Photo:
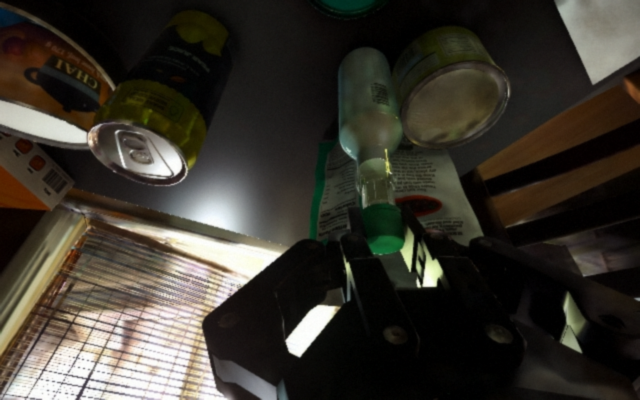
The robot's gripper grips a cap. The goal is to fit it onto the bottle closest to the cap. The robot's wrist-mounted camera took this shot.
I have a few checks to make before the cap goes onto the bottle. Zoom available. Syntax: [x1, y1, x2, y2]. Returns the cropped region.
[310, 160, 420, 270]
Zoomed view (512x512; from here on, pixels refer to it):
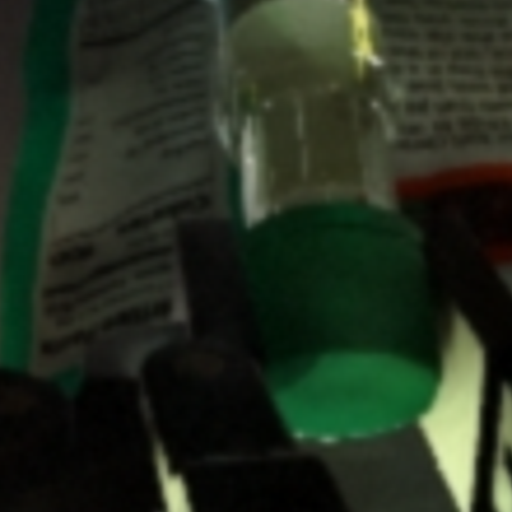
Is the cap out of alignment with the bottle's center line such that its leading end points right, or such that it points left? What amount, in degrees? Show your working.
Leading end at (325,256)
10 mm back along its center line: (333,325)
If it were straight, that would be at (333,325)
The difference has a component of 0.5 px right
At about 8.39 px/mm, that's 0.5 / 8.39 = 0.1 mm
Its rear end leans asin(0.1 / 10) = 1° that way, so its leading end points left
So: left, 1 degree
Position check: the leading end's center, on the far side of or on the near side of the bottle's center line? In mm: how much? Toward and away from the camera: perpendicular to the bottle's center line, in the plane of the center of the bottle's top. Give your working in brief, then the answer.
Leading end at (325,256), bottle at (322,226)
Gap along the axis ≈ 9.1 mm
Pushed straight on, it lands at (318,197)
Its miss has a component of 29.3 px to the near side
Scale that way ≈ 4.26 px/mm
Offset = 29.3 / 4.26 = 6.9 mm
So: near side, 6.9 mm
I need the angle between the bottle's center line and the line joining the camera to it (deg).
56 degrees
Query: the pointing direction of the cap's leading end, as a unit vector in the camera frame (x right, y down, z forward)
[0.02, -0.81, 0.59]
